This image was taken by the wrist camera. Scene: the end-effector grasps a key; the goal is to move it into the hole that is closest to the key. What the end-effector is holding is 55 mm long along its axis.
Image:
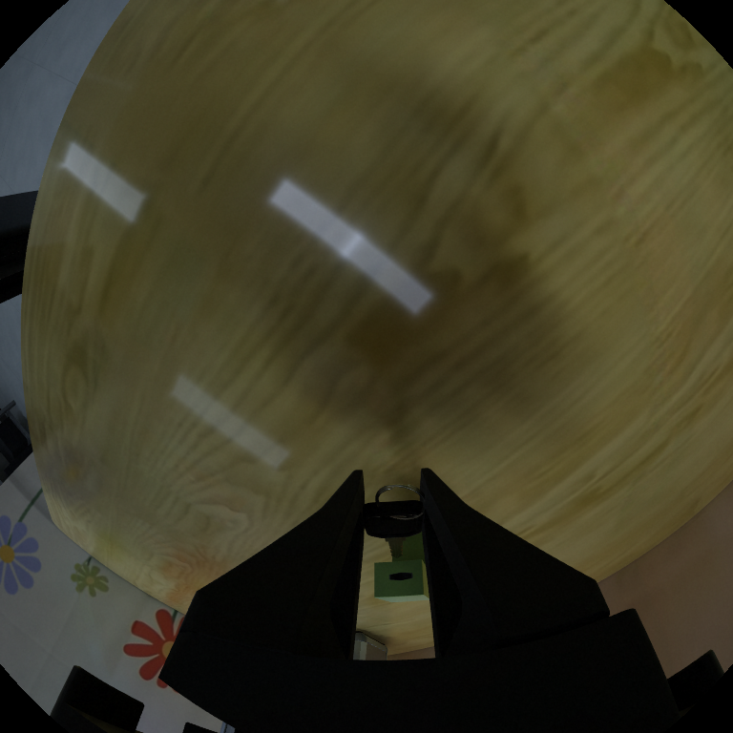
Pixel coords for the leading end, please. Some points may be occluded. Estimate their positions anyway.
x=397, y=556
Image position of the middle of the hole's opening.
x=400, y=576
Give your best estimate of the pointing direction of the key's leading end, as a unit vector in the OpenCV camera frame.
[0.11, 0.83, 0.55]
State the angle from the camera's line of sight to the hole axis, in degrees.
11 deg
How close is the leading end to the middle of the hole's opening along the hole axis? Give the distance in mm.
Can't tell exactly when looking along the axis: roughly 0 to 15 mm. A look from the side would settle it.
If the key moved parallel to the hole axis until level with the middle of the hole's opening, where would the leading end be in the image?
x=398, y=557
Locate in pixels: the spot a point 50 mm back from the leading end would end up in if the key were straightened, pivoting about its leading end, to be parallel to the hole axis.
x=370, y=526
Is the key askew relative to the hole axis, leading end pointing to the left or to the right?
left
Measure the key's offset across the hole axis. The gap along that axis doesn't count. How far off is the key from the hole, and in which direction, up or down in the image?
8.8 mm up
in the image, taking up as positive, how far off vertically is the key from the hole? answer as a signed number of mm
+8.8 mm
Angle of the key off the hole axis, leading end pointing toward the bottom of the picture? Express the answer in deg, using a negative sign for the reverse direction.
11
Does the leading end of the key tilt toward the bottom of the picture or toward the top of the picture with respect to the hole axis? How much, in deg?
down, 11 deg
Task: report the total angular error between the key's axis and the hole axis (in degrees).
13 deg
